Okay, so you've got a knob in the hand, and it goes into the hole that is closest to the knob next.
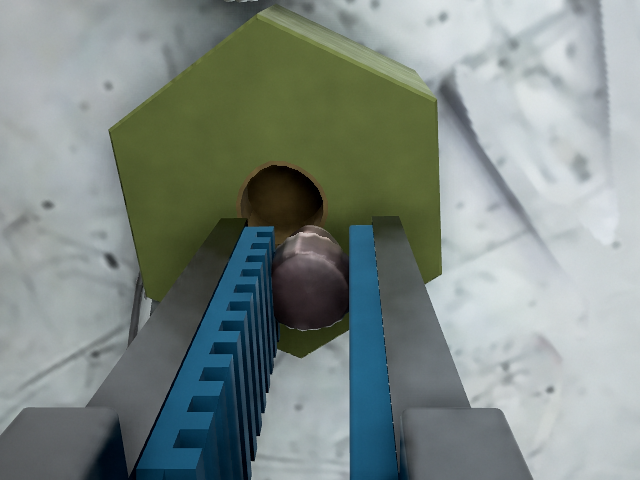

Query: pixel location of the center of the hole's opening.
(281,206)
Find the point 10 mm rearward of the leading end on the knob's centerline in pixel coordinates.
(309,278)
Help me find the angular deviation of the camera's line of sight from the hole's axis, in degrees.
20.3°
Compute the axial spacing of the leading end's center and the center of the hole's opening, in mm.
7.2 mm
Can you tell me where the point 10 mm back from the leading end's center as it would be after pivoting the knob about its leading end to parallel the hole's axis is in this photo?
(309,278)
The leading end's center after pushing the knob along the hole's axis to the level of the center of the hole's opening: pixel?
(314,229)
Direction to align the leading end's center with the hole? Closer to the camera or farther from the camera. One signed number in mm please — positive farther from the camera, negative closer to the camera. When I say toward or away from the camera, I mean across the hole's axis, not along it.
-3.0
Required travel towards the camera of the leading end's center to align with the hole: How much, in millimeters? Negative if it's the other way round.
3.0
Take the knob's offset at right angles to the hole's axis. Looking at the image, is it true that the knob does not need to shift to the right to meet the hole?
Yes
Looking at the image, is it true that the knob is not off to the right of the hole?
No
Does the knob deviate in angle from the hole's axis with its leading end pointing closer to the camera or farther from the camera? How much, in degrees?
closer, 0.1°
